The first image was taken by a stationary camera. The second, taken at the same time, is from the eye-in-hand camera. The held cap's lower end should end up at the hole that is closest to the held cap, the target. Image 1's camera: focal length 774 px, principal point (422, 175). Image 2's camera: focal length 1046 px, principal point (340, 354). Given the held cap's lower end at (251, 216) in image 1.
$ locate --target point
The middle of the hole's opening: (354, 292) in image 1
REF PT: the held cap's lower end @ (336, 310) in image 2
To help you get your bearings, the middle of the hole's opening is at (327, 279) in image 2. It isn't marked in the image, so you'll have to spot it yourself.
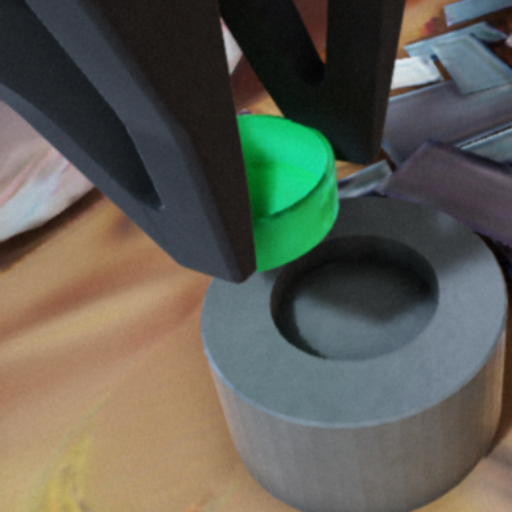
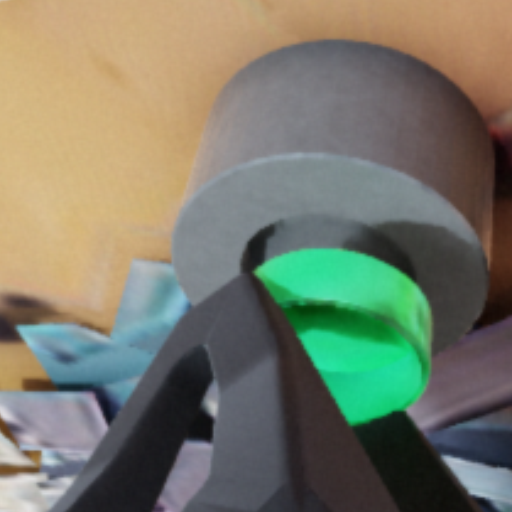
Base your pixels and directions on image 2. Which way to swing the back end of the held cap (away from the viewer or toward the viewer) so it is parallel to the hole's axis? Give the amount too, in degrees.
0.2° away
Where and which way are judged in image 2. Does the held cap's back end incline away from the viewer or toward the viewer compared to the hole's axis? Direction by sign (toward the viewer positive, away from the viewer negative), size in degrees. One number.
0.2
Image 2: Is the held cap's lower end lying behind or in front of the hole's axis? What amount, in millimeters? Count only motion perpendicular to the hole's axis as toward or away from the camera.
15.6 mm in front
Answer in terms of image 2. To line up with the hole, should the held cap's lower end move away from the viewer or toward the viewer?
Away
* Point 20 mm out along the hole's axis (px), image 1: (345, 211)
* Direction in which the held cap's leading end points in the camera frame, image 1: [0.03, 0.78, 0.62]
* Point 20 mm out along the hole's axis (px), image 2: (312, 369)
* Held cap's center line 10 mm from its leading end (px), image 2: (327, 362)
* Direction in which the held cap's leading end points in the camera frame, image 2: [0.12, -0.78, 0.61]
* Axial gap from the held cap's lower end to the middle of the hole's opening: 20.0 mm
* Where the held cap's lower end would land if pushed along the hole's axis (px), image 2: (351, 218)
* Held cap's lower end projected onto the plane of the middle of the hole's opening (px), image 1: (269, 297)
